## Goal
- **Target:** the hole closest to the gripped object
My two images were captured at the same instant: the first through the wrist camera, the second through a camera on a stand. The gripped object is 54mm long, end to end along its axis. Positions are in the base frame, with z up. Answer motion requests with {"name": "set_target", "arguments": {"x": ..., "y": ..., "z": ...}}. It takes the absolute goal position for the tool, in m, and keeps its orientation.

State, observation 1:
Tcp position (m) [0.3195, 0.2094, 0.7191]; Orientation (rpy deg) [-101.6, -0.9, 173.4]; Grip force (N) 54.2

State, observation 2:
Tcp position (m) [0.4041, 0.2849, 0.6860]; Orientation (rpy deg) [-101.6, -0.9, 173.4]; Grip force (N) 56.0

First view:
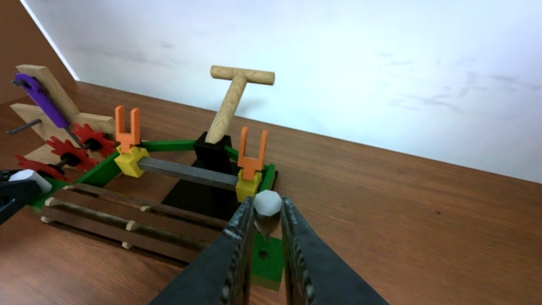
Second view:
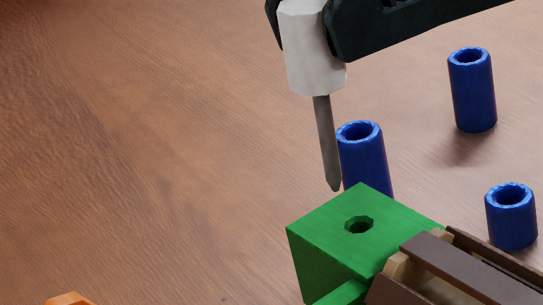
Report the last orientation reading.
[-101.6, -0.9, 173.4]
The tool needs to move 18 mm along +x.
{"name": "set_target", "arguments": {"x": 0.4221, "y": 0.2849, "z": 0.6860}}
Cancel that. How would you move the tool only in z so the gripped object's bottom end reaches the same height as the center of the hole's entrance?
{"name": "set_target", "arguments": {"x": 0.4041, "y": 0.2849, "z": 0.6728}}
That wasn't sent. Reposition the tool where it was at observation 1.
{"name": "set_target", "arguments": {"x": 0.3195, "y": 0.2094, "z": 0.7191}}
